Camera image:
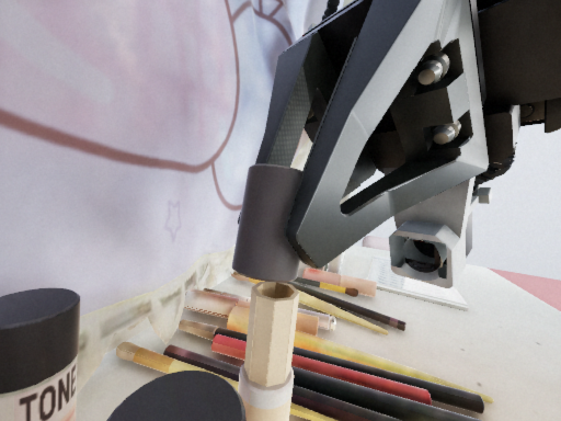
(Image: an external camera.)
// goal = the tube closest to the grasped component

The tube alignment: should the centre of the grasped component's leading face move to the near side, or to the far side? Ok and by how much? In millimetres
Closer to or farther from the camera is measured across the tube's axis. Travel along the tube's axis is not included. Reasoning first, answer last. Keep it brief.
Lower end at (264, 273), tube at (275, 290)
Gap along the axis ≈ 6.1 mm
Pushed straight on, it lands at (262, 293)
Its miss has a component of 5.1 px to the near side
Scale that way ≈ 1.49 px/mm
Offset = 5.1 / 1.49 = 3.4 mm
=> far side, 3.4 mm
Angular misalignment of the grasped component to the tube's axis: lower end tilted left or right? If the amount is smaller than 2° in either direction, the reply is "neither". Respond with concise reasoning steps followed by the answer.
Lower end at (264, 273)
20 mm back along its center line: (276, 203)
If it were straight, that would be at (271, 202)
The difference has a component of 4.2 px right
At about 3.59 px/mm, that's 4.2 / 3.59 = 1.2 mm
Its tail end leans asin(1.2 / 20) = 3° that way, so its lower end points left
=> left
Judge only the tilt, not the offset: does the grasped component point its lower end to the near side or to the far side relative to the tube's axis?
near side
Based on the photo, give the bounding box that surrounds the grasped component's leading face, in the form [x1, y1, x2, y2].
[231, 264, 296, 283]
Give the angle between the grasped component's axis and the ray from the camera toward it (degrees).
77°
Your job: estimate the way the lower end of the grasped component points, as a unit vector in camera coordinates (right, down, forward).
[-0.16, 0.99, -0.03]
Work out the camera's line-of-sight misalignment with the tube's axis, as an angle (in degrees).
66°
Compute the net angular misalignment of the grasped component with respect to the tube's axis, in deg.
8°
